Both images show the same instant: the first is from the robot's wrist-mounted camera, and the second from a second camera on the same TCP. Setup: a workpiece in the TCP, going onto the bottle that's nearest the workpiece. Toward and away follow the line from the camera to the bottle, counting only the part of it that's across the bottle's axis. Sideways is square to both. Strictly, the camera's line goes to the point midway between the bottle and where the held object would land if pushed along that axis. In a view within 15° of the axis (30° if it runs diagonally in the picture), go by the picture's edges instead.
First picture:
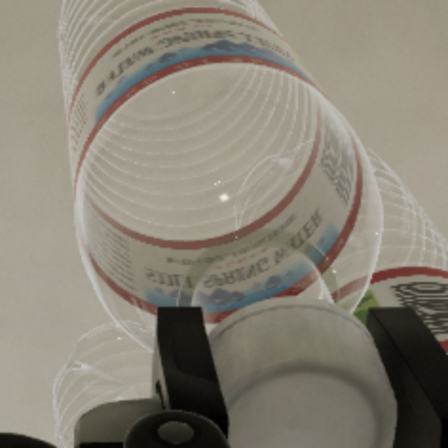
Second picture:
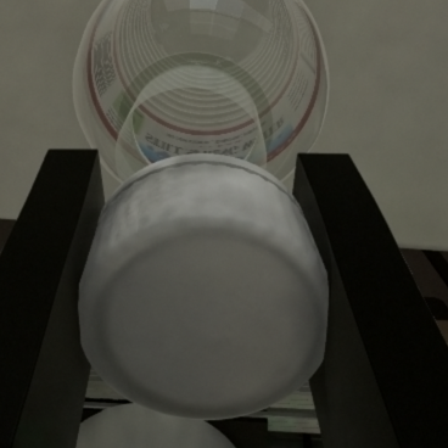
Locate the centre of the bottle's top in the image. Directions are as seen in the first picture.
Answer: (259, 305)
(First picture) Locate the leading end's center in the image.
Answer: (284, 373)
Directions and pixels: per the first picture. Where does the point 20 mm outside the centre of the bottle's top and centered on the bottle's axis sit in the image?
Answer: (283, 370)
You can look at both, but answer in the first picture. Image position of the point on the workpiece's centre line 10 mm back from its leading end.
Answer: (296, 414)
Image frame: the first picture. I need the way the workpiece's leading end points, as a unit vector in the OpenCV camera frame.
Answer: [-0.01, -0.44, 0.90]
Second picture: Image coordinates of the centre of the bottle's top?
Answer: (194, 130)
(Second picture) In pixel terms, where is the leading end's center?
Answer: (200, 248)
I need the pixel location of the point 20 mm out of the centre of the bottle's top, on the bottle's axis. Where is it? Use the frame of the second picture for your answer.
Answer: (187, 178)
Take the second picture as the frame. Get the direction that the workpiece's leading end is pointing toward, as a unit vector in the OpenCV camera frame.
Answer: [0.02, -0.31, 0.95]
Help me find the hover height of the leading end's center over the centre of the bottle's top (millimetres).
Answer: 29 mm
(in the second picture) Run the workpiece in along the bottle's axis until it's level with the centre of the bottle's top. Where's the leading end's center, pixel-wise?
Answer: (205, 159)
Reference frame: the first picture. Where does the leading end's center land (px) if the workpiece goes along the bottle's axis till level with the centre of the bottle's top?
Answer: (248, 277)
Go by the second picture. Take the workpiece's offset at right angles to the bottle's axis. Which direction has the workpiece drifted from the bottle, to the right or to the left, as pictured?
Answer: It has drifted to the right.
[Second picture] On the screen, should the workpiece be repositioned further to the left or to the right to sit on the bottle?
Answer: It should be repositioned further to the left.
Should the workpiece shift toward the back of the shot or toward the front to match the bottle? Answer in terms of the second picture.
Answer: Toward the front
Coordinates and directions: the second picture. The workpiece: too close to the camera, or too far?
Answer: Too far
